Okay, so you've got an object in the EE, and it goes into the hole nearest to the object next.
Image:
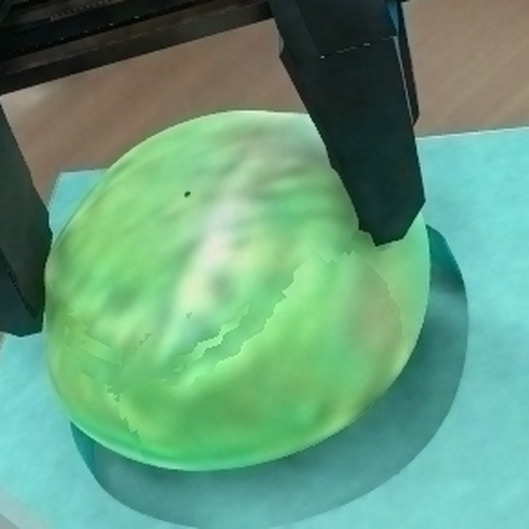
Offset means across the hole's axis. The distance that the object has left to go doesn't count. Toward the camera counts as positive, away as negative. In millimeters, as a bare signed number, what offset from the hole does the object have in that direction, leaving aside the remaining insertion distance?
-4
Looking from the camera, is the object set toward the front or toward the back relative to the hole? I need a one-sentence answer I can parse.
It is set toward the back.
